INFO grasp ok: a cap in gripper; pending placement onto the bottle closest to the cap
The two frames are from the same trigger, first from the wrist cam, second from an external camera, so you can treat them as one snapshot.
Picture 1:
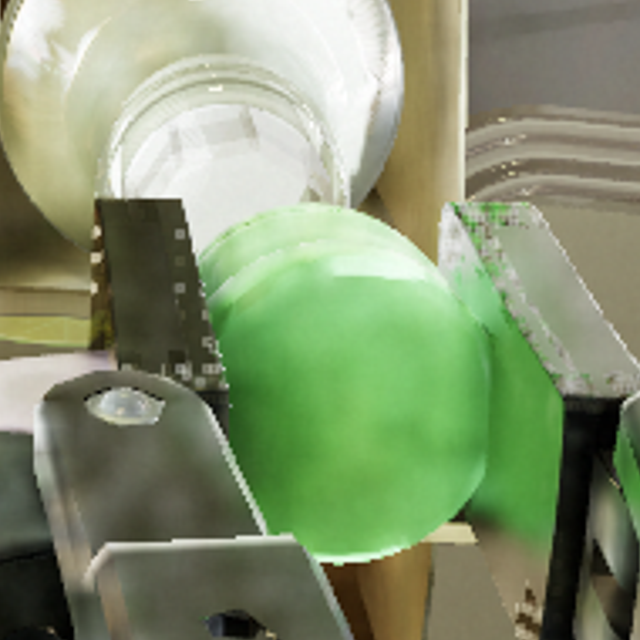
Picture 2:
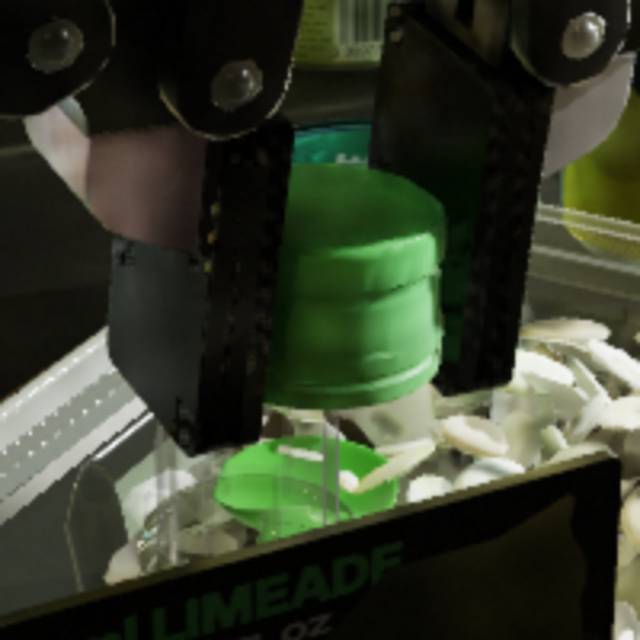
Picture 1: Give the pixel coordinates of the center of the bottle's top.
x=235, y=244
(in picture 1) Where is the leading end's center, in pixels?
x=304, y=344
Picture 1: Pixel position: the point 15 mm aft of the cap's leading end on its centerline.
x=336, y=403
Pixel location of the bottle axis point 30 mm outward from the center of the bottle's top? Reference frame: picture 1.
x=264, y=362
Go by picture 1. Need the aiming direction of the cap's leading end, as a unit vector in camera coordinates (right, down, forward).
[0.01, -0.17, 0.99]
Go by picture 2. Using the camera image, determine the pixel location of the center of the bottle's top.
x=247, y=426
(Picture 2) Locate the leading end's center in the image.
x=318, y=359
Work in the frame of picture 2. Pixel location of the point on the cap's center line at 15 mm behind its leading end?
x=322, y=225
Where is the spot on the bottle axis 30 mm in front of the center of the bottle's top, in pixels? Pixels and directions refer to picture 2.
x=242, y=169
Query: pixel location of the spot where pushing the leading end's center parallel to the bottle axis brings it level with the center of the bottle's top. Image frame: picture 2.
x=319, y=437
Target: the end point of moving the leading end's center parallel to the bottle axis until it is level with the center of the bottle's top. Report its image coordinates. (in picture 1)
x=293, y=309
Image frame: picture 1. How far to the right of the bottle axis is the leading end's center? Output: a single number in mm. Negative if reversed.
3.4
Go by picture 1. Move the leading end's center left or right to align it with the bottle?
left
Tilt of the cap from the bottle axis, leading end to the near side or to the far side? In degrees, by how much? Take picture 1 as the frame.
far side, 1 degree
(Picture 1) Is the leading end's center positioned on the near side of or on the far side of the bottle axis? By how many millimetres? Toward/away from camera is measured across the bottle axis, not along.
far side, 7.2 mm
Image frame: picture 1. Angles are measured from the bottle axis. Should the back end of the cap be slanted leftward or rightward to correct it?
It should be slanted leftward.
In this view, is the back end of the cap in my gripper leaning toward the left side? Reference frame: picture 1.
No
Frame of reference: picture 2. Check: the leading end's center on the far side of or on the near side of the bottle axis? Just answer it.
near side
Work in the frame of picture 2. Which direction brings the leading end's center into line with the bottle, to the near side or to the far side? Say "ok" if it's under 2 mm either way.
far side
